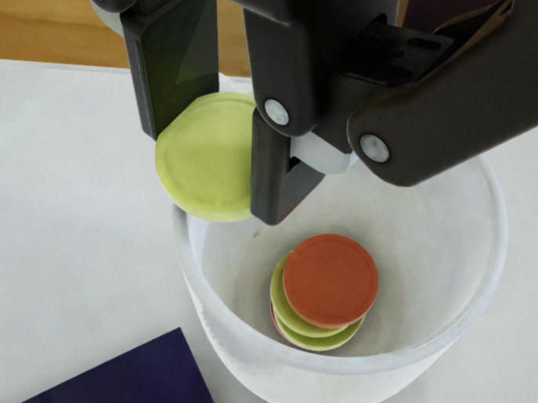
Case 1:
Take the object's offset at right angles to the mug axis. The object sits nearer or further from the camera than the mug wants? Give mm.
Further, 6.9 mm.

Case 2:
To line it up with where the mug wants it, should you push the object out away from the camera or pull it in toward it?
Pull in

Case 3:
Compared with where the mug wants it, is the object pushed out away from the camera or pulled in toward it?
Pushed out

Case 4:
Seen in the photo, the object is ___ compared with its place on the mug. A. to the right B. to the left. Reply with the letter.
B

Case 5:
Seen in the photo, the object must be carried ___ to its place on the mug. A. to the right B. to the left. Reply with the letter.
A

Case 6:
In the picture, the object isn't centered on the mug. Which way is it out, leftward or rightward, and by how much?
Leftward, 28.1 mm

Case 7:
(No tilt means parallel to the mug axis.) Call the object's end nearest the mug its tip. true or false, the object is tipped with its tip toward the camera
false

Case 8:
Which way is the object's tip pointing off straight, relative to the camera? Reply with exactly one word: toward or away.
away

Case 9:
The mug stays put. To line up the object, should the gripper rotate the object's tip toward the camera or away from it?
Rotate the tip 1.7° toward the camera.

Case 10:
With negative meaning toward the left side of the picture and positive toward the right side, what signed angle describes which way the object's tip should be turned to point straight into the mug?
-3.0°

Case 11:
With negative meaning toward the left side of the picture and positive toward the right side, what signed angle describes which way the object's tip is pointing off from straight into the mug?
+3.0°
